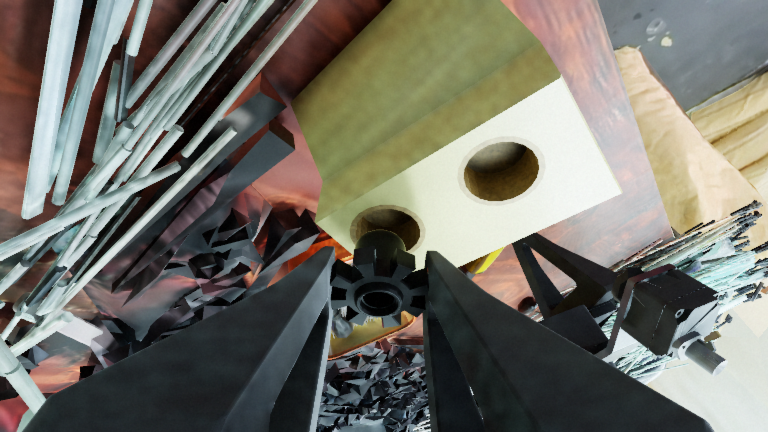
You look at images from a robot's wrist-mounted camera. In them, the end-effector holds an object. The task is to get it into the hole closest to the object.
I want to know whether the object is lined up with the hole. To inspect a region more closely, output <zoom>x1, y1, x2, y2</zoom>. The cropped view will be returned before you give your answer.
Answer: <zoom>300, 160, 470, 330</zoom>
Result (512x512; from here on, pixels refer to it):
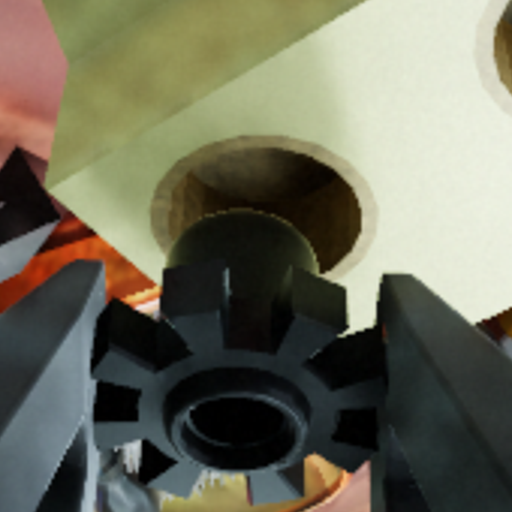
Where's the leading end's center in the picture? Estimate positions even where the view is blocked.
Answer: (241, 258)
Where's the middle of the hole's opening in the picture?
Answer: (263, 221)
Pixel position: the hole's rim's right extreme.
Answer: (362, 224)
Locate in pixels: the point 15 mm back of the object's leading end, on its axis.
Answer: (237, 386)
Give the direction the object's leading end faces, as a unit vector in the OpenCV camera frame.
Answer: [0.02, -0.66, 0.75]
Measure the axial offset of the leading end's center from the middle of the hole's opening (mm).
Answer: 2.6
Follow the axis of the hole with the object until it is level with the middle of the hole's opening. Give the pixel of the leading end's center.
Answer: (242, 238)
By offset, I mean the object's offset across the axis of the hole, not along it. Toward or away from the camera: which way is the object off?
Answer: Away from the camera
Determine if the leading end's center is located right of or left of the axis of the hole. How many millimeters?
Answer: 1.9 mm left
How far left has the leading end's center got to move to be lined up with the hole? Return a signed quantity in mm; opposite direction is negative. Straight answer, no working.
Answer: -1.9
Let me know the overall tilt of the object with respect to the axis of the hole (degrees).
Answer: 1
